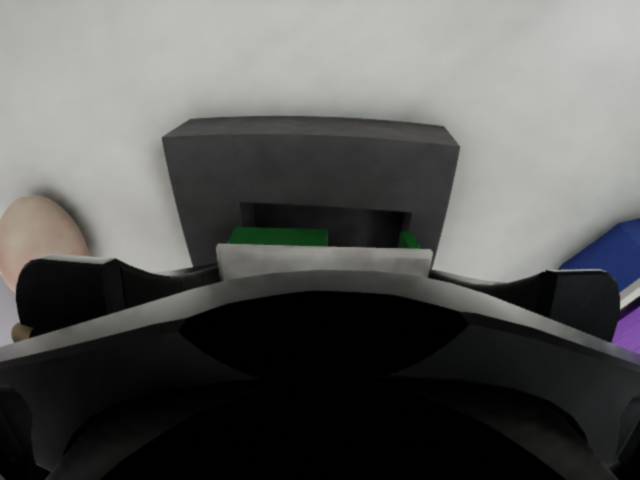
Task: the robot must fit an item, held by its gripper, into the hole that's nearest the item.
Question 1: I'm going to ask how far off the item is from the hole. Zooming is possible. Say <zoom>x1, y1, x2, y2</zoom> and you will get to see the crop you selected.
<zoom>170, 60, 530, 420</zoom>
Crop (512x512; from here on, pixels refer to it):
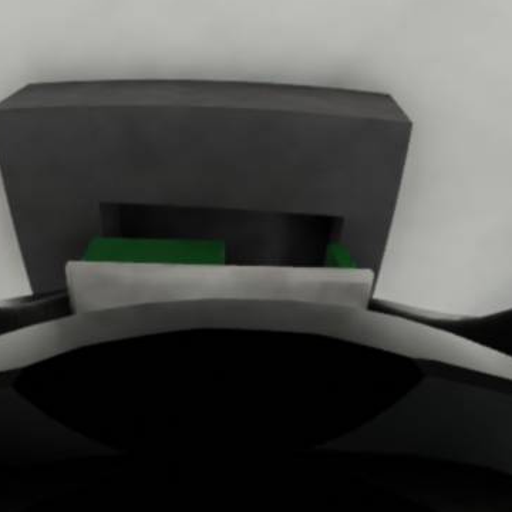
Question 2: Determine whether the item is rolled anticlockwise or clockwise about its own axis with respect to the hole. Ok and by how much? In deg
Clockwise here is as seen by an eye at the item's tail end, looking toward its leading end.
Clockwise, 0.9°
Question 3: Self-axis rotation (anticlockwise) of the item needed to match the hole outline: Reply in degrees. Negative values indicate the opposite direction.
0.9
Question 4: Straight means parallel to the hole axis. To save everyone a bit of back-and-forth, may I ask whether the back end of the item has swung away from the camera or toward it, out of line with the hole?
Toward
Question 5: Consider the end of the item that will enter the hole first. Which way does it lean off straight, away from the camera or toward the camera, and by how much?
Away from the camera, 10.9°
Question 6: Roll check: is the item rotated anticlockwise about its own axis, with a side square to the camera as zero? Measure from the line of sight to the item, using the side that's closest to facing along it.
No
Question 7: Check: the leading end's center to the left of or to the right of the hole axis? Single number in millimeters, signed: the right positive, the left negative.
1
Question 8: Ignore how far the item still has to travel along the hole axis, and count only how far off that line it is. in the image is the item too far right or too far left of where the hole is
too far right
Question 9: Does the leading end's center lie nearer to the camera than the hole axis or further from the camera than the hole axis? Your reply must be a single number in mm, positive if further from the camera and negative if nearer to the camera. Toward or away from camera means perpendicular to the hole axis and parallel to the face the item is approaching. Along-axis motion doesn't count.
4
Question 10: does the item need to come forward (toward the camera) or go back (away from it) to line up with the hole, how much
forward, 4 mm
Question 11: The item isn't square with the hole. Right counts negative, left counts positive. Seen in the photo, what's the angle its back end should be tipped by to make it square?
5.1°
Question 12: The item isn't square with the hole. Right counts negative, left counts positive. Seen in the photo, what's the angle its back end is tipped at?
-5.1°
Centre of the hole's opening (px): (218, 286)
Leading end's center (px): (215, 325)
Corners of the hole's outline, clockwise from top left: (98, 201), (344, 216), (316, 354), (120, 338)
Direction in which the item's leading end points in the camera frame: [0.00, -0.43, 0.90]
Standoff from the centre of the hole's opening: 11 mm
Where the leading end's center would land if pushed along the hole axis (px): (220, 297)
